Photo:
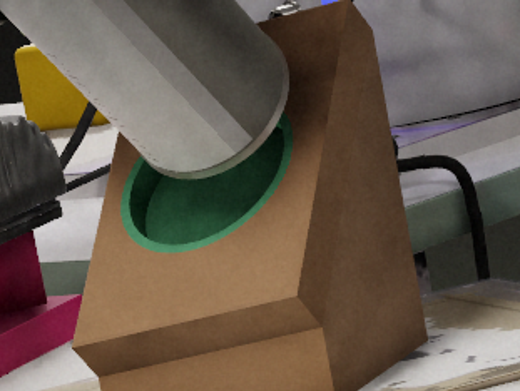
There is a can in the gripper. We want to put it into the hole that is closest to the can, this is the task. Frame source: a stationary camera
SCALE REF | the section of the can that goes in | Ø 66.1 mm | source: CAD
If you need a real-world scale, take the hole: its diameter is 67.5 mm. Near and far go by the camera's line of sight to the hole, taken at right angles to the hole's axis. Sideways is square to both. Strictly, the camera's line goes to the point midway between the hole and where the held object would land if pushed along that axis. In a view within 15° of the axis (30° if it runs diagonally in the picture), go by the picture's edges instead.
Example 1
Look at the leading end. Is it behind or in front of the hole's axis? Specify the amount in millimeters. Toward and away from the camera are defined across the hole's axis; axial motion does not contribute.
behind, 10 mm

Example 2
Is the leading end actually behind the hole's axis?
yes

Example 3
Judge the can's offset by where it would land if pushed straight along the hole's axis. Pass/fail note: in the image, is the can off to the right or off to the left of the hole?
Off to the right

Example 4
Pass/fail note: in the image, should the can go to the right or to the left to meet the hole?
To the left

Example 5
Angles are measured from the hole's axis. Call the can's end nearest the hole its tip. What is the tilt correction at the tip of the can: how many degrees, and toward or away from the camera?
9.8° toward the camera

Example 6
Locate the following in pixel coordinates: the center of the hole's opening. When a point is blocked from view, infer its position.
(206, 173)

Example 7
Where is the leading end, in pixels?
(210, 102)

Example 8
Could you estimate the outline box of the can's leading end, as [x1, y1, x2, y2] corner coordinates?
[134, 26, 289, 179]

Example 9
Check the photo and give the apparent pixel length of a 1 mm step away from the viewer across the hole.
1.6

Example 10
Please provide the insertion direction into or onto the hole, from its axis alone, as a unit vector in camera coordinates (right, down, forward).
[0.50, 0.57, 0.66]

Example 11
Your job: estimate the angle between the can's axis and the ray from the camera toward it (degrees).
42.5°

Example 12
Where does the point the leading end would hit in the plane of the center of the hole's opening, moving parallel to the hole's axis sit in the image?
(232, 129)

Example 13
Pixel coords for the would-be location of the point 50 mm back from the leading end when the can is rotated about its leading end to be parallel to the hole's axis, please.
(144, 18)

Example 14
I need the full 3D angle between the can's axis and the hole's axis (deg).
10.3°

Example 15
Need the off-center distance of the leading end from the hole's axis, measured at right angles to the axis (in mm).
21 mm
